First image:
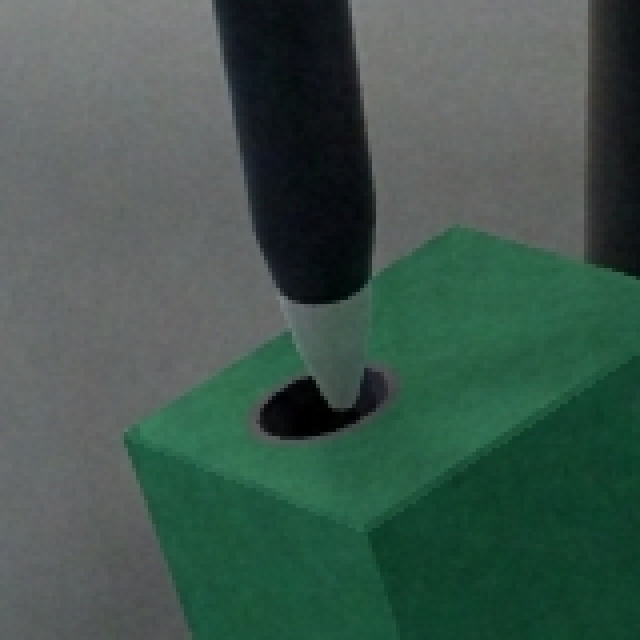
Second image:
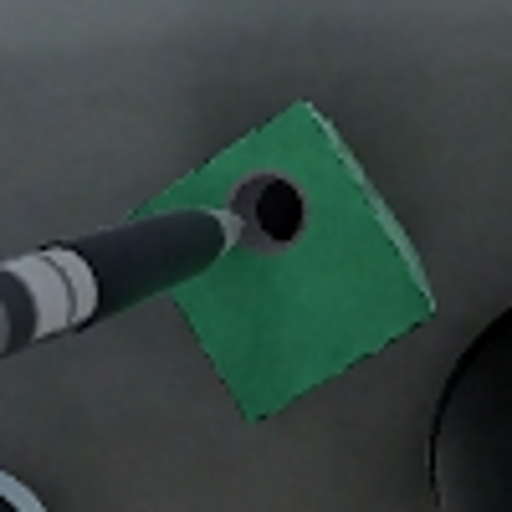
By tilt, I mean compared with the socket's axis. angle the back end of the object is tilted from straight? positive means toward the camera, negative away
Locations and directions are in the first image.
+14°
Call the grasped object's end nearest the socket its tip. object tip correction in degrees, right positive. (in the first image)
7
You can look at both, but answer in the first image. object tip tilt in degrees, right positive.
-7
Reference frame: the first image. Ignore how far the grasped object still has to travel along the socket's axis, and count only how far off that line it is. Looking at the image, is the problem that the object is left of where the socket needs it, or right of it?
It's right of it.
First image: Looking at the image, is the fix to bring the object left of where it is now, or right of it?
The fix is to bring it left.
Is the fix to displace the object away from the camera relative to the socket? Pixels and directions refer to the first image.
Yes
